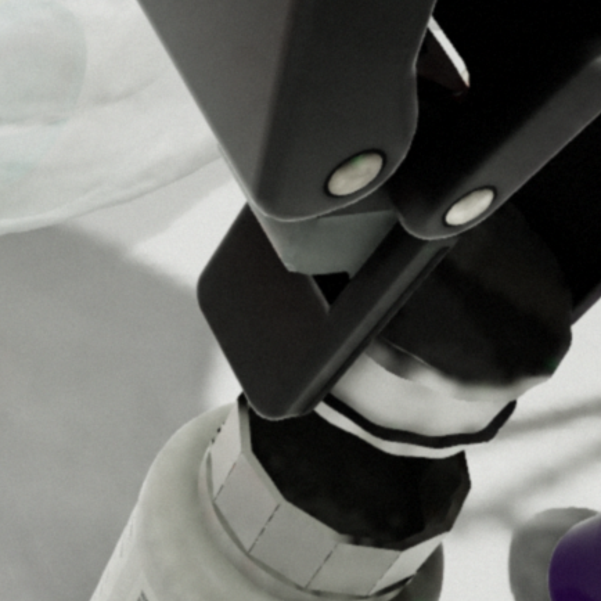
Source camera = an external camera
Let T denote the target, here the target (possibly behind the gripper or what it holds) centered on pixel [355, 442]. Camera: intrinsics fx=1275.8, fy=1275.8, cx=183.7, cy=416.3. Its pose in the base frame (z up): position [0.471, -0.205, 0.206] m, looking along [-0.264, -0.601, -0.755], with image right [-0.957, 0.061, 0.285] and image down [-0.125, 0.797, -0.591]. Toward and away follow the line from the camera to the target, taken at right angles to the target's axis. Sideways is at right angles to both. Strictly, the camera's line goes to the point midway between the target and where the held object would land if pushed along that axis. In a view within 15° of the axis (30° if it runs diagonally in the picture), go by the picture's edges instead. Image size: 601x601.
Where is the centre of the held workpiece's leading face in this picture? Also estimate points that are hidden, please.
(383, 329)

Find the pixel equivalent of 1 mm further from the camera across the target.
5.4

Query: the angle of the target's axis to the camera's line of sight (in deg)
44

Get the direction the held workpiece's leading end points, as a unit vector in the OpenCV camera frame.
[-0.37, 0.55, 0.75]

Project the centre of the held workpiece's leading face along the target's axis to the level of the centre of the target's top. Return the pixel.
(348, 385)

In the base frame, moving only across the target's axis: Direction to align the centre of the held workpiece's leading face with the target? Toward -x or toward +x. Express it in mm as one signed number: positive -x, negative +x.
-0.5

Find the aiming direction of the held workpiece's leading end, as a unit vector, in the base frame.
[0.08, -0.04, -1.00]

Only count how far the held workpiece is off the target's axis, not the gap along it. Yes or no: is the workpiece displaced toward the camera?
No

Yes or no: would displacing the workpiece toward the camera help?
Yes

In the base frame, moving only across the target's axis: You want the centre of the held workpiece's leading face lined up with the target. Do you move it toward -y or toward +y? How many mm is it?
9.9 mm +y

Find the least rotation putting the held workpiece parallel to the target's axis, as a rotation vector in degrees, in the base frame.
[2, 5, 0]

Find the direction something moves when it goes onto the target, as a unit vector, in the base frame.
[0.00, 0.00, -1.00]

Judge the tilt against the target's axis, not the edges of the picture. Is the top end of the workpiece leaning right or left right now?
Right

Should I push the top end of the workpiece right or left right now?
Left
